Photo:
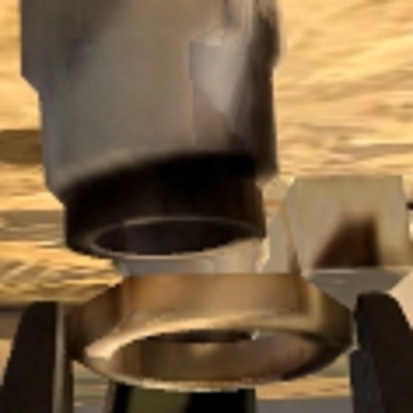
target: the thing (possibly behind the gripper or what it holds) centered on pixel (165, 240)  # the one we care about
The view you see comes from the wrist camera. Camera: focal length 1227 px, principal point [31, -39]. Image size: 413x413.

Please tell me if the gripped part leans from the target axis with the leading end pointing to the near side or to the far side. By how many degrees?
Far side, 7.4 degrees

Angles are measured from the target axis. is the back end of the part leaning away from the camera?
no

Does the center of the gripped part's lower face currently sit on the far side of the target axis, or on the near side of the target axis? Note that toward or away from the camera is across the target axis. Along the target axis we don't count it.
Near side

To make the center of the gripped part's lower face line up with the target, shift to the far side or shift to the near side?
Far side

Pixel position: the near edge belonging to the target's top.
[161, 215]

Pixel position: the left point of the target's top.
[64, 245]

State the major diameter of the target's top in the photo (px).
203 px

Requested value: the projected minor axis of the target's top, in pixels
46 px

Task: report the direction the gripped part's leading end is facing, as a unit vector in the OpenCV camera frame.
[0.01, -0.84, 0.55]

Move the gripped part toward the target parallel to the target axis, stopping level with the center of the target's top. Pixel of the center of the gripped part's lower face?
[199, 227]
